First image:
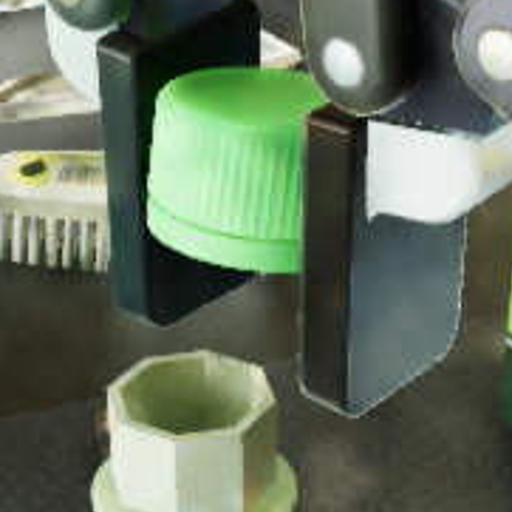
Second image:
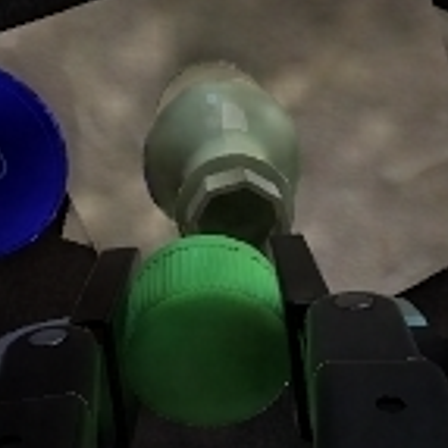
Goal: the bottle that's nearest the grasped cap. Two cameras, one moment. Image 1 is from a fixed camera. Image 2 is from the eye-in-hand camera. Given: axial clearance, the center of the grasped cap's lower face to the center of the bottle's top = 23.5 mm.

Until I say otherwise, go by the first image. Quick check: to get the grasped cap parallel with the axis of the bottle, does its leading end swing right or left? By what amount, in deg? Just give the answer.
right, 6°
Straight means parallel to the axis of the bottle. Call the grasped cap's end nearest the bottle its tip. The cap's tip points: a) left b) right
a
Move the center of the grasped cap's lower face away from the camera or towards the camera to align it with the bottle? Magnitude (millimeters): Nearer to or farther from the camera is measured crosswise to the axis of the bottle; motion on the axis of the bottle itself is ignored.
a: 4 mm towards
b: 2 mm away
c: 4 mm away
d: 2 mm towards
b
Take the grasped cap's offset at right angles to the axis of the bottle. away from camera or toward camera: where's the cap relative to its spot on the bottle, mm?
toward camera, 2 mm
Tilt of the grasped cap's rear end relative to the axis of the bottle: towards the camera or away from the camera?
away
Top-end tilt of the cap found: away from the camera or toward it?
The top end is tilted 7° away from the camera.
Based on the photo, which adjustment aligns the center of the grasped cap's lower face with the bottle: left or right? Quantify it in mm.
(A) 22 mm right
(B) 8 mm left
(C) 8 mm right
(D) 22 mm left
B
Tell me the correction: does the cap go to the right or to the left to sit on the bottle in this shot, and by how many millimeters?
To the left, 8 millimeters
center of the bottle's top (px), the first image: (190, 393)
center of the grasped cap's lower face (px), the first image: (259, 229)
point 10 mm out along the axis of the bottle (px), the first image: (188, 323)
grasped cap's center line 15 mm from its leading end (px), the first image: (273, 103)
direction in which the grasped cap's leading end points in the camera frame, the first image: [-0.07, 0.90, 0.43]
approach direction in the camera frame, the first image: [0.04, 0.85, 0.53]
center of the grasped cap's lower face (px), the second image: (206, 303)
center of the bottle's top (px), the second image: (239, 231)
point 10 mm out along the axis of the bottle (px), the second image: (243, 247)
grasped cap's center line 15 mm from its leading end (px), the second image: (209, 359)
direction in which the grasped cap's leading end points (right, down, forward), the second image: [-0.02, -0.38, 0.92]
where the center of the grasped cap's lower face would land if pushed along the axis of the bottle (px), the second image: (204, 255)
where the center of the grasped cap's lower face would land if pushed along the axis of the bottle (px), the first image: (258, 401)
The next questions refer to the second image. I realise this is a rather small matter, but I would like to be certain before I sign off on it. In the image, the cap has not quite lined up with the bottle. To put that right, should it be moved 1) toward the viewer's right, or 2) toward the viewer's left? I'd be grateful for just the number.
1
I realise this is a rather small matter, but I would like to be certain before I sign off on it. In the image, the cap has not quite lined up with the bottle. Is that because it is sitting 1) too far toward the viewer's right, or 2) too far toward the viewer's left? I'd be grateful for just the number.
2
